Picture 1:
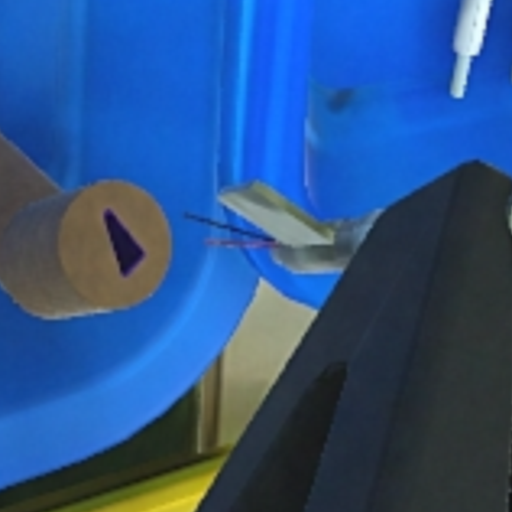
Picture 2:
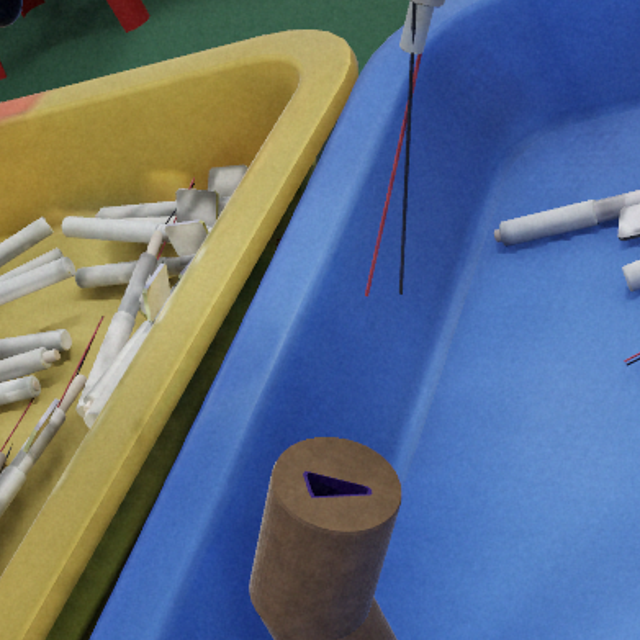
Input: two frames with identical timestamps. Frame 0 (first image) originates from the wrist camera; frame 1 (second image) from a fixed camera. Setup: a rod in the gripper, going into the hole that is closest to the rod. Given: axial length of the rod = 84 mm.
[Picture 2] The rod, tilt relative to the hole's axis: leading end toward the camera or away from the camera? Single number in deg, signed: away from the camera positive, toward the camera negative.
-13

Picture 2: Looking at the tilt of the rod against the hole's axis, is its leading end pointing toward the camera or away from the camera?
Toward

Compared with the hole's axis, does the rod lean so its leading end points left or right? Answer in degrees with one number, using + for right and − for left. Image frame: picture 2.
-1

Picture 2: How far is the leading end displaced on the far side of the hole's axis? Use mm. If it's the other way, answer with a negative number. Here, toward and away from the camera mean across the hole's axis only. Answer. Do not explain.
3

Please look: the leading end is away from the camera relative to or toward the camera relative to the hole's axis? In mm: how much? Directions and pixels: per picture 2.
Away, 3 mm

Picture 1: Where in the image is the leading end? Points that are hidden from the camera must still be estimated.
(194,228)

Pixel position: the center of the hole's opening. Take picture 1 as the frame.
(116,243)

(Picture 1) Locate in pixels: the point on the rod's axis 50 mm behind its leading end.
(355,201)

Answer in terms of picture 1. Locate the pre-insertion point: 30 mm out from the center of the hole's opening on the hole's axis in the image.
(229,217)

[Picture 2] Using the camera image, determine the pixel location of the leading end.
(383,296)

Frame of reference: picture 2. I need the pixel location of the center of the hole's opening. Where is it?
(337,482)

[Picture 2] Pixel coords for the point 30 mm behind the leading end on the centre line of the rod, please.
(452,28)

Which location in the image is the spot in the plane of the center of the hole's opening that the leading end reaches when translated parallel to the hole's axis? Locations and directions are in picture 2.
(341,466)

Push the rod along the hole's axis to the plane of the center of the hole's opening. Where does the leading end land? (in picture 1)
(96,251)
